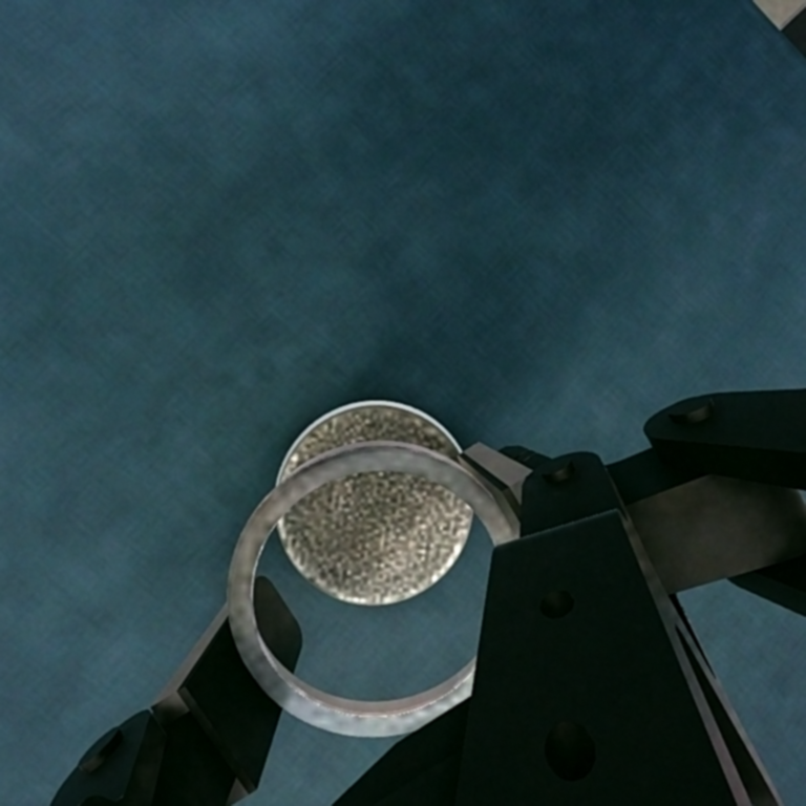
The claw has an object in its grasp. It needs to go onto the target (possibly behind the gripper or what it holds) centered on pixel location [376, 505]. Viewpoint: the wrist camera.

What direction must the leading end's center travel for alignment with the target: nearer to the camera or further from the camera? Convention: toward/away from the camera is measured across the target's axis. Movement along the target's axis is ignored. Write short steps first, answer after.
Leading end at (380,575), target at (376,505)
Gap along the axis ≈ 17.6 mm
Pushed straight on, it lands at (379,547)
Its miss has a component of 42.0 px further from the camera
Scale that way ≈ 3.62 px/mm
Offset = 42.0 / 3.62 = 11.6 mm
So: Nearer
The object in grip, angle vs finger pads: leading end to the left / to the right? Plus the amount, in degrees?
0 degrees
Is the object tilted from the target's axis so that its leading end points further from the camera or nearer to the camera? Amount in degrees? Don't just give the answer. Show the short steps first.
If it were straight, the object would be seen about 24° from end-on
It's seen about 29° from end-on
Its tail end leans 29 - 24 = 5° further from the camera, so its leading end points nearer to the camera
So: Nearer, 5 degrees
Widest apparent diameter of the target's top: 205 px
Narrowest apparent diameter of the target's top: 197 px
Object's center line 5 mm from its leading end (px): (380,588)
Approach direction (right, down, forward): [-0.08, 0.04, 1.00]
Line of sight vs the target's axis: 14 degrees
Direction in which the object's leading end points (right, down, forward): [-0.06, -0.05, 1.00]
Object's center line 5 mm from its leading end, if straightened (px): (380,586)
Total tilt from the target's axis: 5 degrees
